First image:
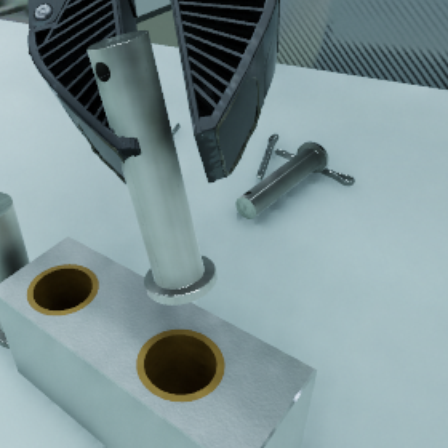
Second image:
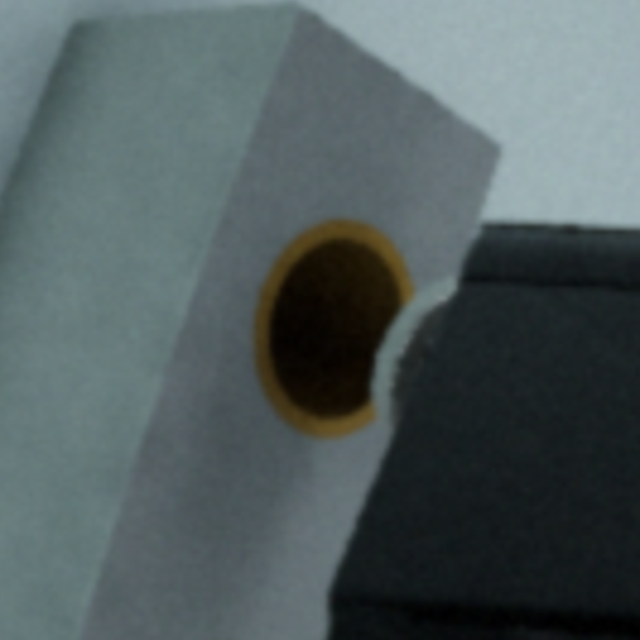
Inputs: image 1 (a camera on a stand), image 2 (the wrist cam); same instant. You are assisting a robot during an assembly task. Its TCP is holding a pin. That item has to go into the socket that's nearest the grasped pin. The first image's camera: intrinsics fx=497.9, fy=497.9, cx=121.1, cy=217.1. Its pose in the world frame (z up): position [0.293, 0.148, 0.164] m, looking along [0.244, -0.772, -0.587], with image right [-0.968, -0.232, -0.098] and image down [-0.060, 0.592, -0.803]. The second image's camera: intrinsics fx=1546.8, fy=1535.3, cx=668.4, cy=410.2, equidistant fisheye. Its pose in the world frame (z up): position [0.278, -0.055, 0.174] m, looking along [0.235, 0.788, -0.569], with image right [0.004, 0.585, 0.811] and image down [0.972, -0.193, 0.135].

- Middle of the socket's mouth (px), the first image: [180, 363]
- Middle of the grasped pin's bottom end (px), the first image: [181, 282]
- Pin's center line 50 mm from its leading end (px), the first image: [133, 102]
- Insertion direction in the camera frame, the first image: [0.10, 0.80, 0.59]
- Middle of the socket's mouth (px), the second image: [338, 329]
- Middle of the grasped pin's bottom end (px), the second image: [448, 365]
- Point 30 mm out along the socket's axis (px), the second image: [541, 359]
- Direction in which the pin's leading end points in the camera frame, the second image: [-0.73, -0.35, 0.59]
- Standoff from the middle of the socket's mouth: 24.3 mm
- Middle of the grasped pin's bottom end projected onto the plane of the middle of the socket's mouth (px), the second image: [288, 339]
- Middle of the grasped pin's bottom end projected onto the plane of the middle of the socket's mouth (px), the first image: [183, 342]
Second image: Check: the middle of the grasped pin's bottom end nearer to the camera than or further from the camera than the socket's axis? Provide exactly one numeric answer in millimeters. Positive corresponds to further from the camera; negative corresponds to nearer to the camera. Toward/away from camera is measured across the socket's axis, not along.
-7.2
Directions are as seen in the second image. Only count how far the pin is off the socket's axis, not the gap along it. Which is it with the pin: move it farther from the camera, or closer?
Move it farther from the camera, 7.2 mm.
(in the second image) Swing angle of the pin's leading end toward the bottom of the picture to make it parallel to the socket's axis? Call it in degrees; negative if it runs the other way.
13
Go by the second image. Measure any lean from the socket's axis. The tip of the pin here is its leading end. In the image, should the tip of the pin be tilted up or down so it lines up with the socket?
down
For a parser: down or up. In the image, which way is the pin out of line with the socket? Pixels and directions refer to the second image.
down
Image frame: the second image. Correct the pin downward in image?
No
